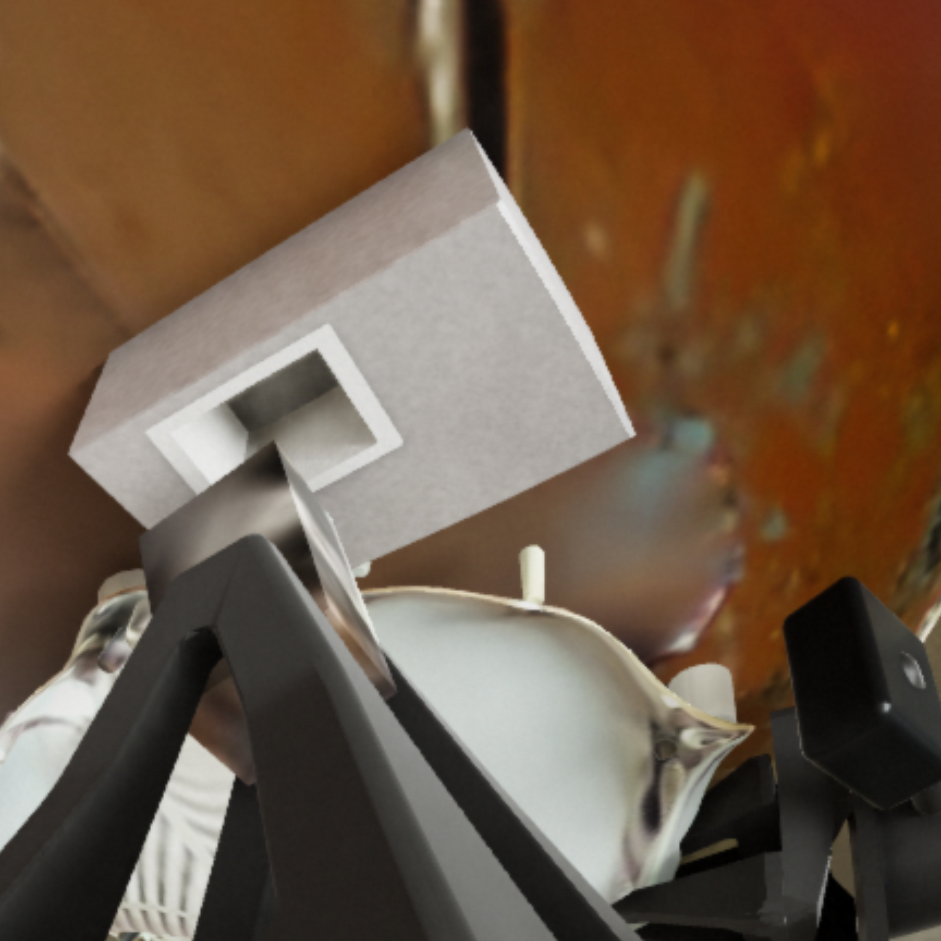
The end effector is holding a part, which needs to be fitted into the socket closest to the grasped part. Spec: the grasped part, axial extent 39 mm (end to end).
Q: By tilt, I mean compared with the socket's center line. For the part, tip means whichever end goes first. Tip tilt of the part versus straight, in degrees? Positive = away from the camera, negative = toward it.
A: +11°

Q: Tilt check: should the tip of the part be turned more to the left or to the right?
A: right

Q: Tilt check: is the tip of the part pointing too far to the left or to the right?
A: left

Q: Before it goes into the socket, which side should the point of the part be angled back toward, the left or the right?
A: It should be angled back toward the right.

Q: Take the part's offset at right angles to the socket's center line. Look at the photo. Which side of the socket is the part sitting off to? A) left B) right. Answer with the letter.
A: A

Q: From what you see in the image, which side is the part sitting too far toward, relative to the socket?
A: The left

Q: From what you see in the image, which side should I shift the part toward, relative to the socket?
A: The right

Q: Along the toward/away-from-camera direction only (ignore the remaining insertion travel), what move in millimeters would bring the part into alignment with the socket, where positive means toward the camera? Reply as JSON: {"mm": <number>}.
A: {"mm": 5}

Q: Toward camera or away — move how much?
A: 5 mm toward the camera.
